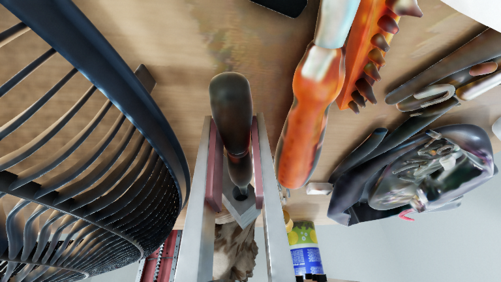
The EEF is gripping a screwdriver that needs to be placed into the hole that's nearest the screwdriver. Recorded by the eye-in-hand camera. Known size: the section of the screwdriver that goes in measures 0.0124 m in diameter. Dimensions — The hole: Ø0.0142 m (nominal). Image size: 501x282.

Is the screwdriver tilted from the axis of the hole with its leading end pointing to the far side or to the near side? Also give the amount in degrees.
near side, 4°
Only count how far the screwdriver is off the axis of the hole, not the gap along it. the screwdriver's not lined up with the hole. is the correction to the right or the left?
to the left
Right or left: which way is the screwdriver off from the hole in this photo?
It's off to the right.
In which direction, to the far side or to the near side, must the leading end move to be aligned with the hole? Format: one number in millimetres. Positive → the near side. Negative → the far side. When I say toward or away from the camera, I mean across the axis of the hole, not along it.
-0.6
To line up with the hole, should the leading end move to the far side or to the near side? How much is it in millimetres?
far side, 0.6 mm
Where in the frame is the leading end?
(243, 192)
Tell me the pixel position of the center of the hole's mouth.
(240, 192)
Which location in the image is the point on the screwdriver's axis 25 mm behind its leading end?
(241, 177)
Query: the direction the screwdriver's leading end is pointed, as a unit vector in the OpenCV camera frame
[0.03, 0.66, 0.75]
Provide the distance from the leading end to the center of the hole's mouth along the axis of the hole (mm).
0.1 mm
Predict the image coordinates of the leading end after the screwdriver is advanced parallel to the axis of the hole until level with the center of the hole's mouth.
(243, 192)
